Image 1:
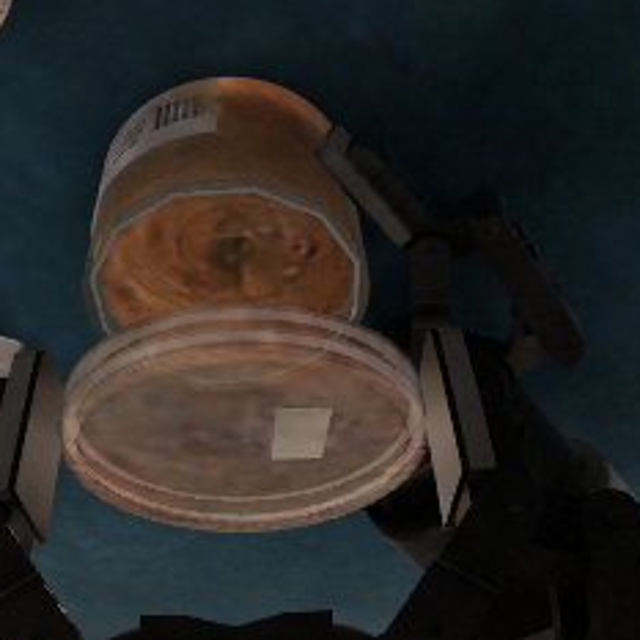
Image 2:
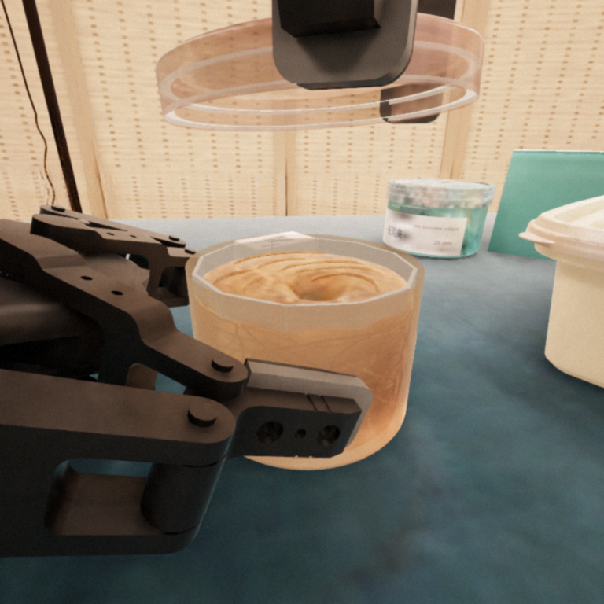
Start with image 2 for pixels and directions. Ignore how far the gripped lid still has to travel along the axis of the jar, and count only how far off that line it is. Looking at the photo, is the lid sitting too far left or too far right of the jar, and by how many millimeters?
Too far right, 2.9 mm
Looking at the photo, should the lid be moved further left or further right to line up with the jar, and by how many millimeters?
Further left, 2.9 mm
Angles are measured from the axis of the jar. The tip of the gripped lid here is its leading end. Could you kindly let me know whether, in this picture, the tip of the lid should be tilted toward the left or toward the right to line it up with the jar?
The tip should be tilted toward the left.
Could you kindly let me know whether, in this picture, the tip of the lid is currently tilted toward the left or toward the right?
The tip is tilted toward the right.
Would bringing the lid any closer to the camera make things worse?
Yes
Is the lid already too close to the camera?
Yes
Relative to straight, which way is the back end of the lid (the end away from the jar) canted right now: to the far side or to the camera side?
Far side
